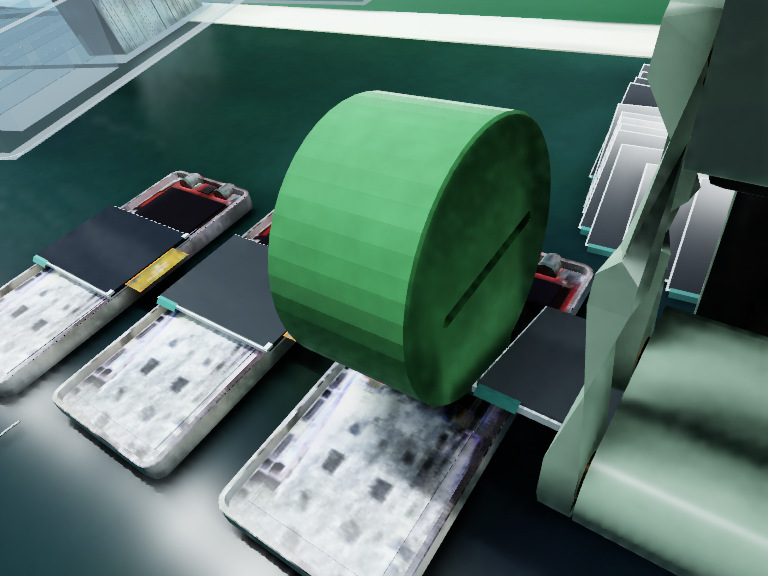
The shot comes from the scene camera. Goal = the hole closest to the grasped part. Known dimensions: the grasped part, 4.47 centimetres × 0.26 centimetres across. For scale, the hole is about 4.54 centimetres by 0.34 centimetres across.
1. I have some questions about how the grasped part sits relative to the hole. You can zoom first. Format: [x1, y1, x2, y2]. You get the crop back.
[360, 120, 720, 480]
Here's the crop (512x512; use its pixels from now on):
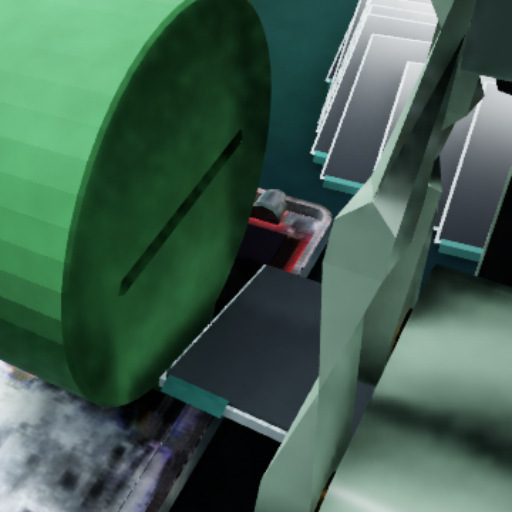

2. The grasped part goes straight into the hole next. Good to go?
Not yet. Roll the grasped part 14 degrees counterclockwise, as seen from its rear end. Shift the grasped part 17 mm up in the image and 16 mm towards the camera. Then guide it straight in.

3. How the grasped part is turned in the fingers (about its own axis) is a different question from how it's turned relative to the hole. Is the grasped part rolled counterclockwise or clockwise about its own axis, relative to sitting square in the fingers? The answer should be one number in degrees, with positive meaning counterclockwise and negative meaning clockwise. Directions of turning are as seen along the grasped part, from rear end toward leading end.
-15
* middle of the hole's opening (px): (185, 207)
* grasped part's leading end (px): (213, 320)
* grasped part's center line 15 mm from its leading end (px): (291, 350)
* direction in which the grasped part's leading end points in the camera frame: [-0.80, -0.30, 0.51]
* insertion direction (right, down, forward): [-0.81, -0.29, 0.52]
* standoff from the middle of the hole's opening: 6 mm
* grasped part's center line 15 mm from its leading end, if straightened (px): (291, 349)
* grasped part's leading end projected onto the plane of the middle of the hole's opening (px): (184, 309)
